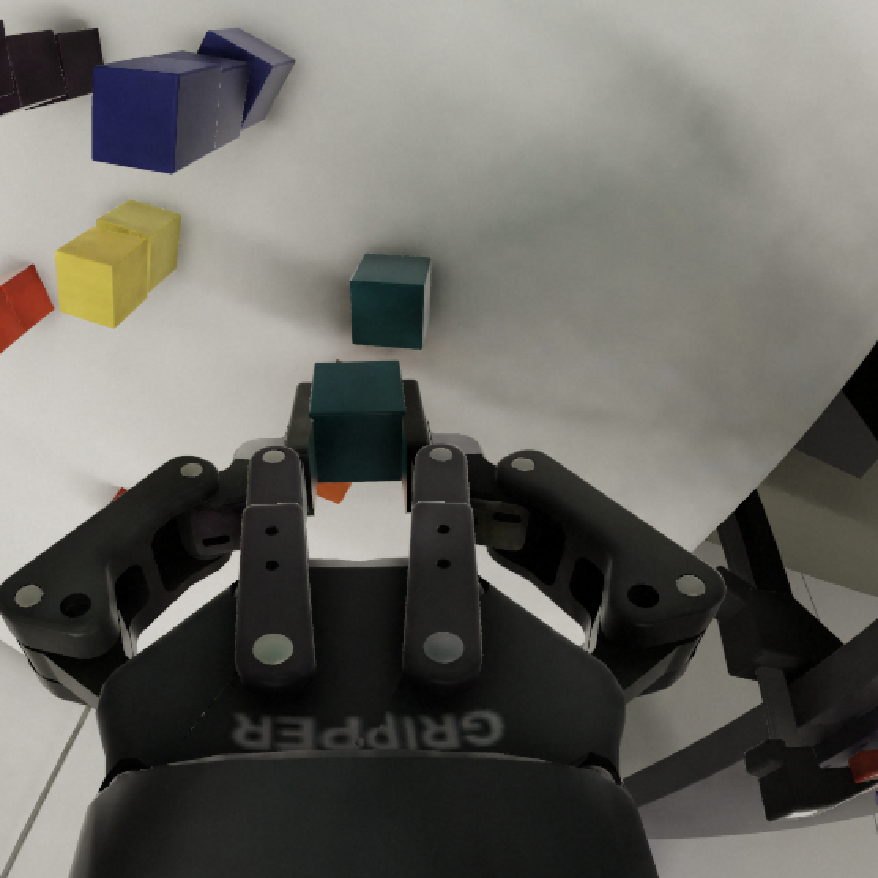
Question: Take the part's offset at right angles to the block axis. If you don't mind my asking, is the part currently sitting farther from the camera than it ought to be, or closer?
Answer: farther
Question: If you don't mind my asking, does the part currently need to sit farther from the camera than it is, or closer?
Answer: closer
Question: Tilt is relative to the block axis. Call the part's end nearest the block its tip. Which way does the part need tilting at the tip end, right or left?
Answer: Right
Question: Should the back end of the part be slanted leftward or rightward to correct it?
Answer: It should be slanted leftward.
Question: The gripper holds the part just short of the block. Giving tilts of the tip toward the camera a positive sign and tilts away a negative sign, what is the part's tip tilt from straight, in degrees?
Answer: -4°
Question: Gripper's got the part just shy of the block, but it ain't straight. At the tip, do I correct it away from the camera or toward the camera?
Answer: Toward
